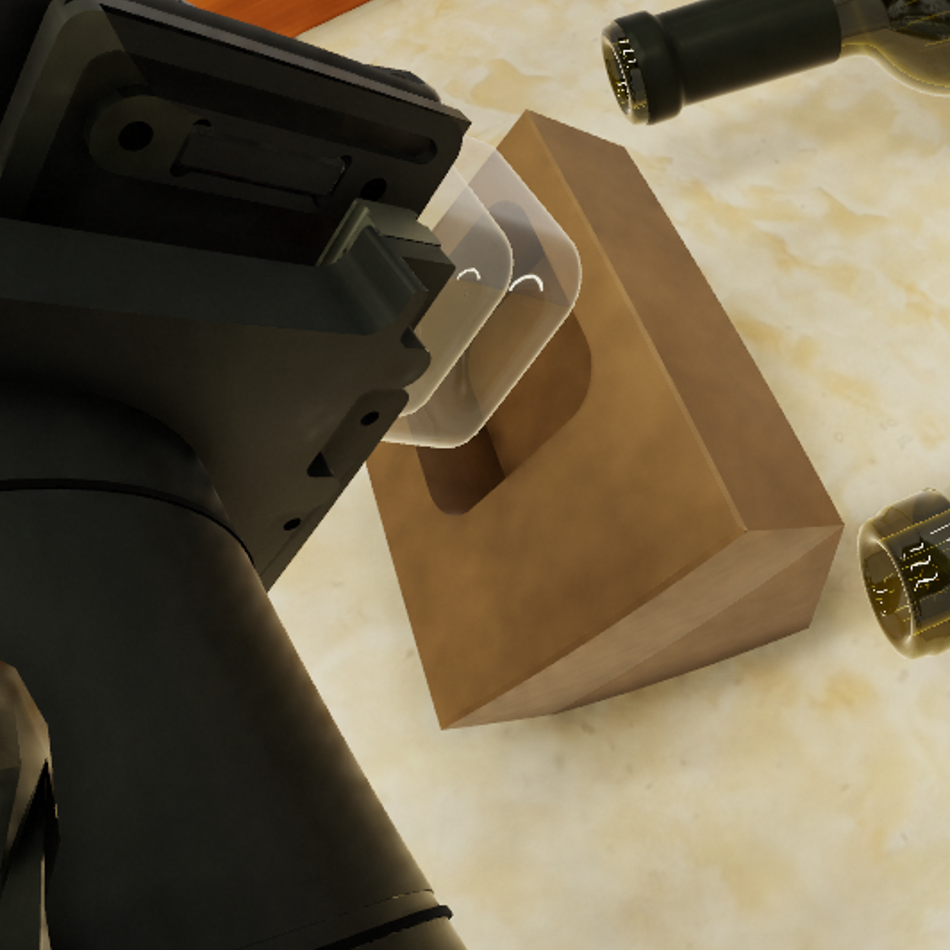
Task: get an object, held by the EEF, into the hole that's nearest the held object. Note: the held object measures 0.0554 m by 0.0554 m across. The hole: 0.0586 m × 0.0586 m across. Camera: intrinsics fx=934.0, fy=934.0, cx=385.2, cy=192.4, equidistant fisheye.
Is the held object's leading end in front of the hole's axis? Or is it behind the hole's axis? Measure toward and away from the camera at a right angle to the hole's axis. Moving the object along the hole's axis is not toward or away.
in front
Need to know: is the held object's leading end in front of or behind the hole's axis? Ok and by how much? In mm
1.6 mm in front
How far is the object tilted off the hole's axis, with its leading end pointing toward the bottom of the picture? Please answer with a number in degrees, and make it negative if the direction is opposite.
1
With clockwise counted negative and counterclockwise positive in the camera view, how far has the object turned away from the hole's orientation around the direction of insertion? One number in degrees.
+10°
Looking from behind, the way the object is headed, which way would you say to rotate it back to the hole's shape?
Clockwise.
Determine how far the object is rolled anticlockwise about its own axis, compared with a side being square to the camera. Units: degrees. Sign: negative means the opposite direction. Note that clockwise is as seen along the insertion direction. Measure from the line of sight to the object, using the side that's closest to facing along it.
-31
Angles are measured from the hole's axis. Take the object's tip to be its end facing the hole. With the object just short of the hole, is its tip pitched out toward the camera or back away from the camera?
Back away from the camera
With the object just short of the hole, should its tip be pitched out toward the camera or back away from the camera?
Out toward the camera
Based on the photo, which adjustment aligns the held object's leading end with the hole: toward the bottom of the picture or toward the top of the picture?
down
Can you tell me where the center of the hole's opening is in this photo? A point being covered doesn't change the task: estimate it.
(477, 358)
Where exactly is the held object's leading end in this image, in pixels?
(475, 294)
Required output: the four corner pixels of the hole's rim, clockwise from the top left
(509, 180), (607, 384), (442, 534), (381, 337)
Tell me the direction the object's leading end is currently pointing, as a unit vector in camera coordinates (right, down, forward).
[0.80, 0.25, 0.54]
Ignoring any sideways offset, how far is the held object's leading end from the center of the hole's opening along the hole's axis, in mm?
5.3 mm
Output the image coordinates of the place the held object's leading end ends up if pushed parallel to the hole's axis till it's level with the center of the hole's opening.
(493, 298)
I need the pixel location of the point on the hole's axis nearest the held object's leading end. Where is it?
(459, 355)
